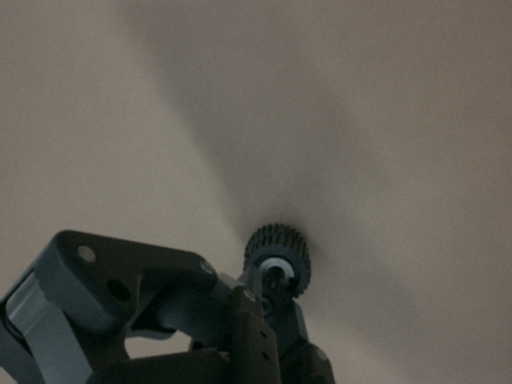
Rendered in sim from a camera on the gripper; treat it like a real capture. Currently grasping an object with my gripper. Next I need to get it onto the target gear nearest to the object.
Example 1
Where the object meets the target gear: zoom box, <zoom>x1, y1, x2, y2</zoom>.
<zoom>180, 204, 360, 384</zoom>
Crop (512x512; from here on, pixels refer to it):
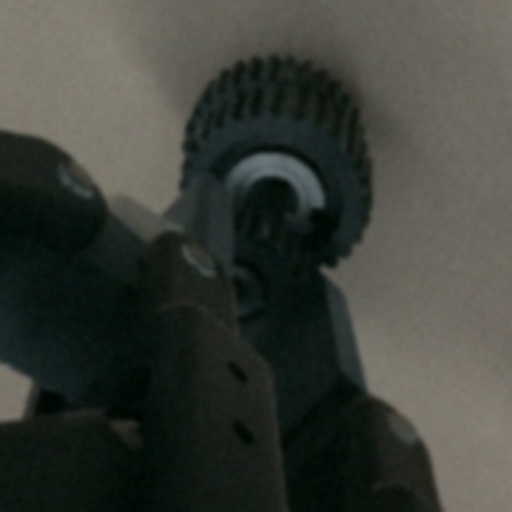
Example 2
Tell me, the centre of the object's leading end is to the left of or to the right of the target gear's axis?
Left
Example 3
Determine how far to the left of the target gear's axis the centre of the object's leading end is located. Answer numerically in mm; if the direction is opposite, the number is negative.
+2.3
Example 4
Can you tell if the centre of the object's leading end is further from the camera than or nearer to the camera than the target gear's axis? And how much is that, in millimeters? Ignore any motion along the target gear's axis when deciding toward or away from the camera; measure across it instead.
Further, 10.6 mm
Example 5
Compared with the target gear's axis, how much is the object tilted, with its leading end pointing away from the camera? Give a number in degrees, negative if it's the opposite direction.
0
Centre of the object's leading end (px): (243, 257)
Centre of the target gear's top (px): (273, 198)
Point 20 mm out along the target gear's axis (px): (257, 265)
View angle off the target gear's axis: 30°
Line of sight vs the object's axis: 33°
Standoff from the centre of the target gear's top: 2.8 mm
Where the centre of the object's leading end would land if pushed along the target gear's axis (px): (246, 248)
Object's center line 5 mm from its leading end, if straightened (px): (239, 274)
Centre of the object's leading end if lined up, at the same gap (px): (271, 207)
